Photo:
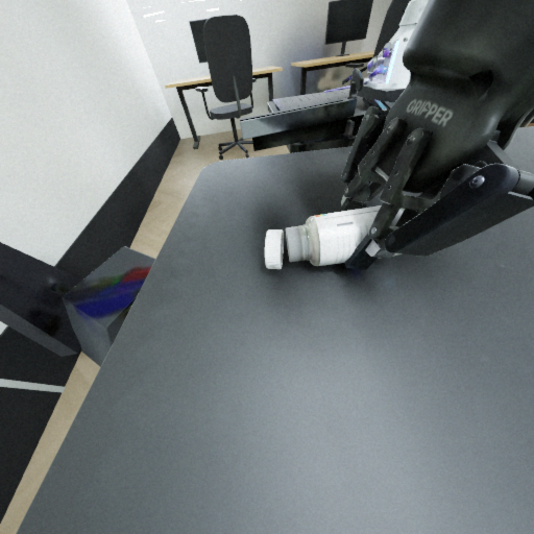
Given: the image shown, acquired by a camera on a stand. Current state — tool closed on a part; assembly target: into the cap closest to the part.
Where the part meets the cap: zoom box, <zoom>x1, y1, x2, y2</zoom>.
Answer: <zoom>260, 200, 380, 320</zoom>
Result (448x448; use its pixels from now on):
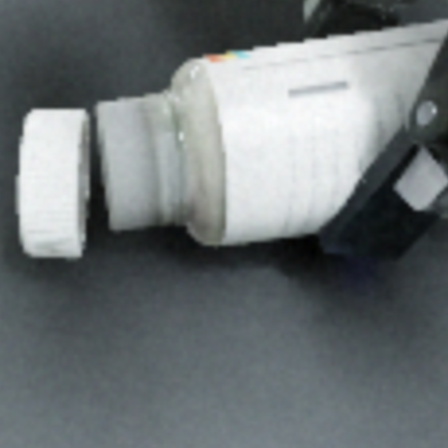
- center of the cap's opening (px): (82, 184)
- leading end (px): (104, 168)
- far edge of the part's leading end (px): (102, 169)
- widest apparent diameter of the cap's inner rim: 129 px
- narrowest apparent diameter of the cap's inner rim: 10 px
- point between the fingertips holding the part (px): (315, 182)
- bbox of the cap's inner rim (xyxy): [76, 119, 87, 248]
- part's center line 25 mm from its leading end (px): (197, 155)
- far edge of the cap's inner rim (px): (87, 184)
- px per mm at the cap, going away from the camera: 0.3
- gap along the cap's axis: 5.6 mm
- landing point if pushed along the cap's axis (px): (84, 167)
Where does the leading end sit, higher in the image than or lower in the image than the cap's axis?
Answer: higher
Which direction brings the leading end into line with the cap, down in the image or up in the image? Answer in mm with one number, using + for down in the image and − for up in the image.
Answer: 4.6
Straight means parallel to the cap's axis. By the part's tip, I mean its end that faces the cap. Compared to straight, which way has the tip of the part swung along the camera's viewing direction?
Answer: Toward the camera
